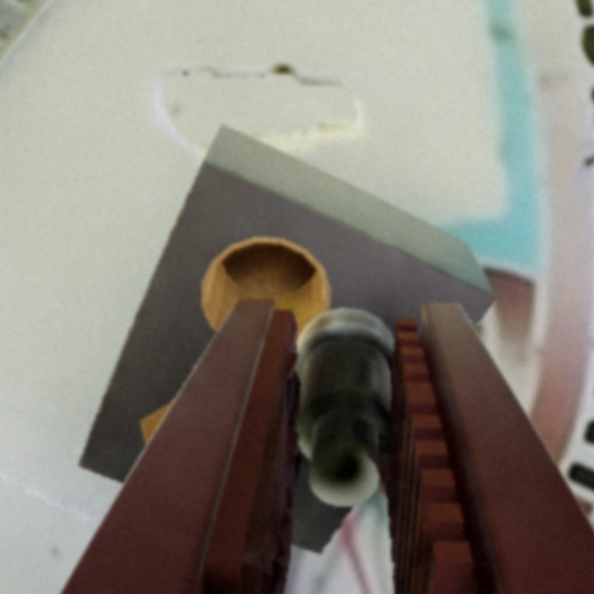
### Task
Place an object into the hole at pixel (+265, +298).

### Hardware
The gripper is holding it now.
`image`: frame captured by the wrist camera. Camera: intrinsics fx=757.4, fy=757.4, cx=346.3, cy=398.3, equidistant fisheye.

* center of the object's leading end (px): (346, 350)
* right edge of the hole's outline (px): (325, 297)
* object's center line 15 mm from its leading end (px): (345, 410)
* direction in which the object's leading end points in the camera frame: [0.01, -0.49, 0.87]
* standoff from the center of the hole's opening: 3 mm
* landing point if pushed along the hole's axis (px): (345, 340)
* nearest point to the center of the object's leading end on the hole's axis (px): (264, 307)
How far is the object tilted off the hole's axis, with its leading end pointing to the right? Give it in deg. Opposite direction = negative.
+4
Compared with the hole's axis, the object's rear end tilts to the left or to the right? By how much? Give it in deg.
4 degrees left
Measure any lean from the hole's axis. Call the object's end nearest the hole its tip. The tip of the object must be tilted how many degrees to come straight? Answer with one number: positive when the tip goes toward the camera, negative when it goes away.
+3°
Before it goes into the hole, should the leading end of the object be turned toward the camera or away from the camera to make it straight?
toward
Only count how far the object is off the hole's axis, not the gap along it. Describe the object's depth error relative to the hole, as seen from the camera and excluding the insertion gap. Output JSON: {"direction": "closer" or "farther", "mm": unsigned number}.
{"direction": "farther", "mm": 6}
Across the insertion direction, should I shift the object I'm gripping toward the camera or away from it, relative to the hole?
I should shift it toward the camera.
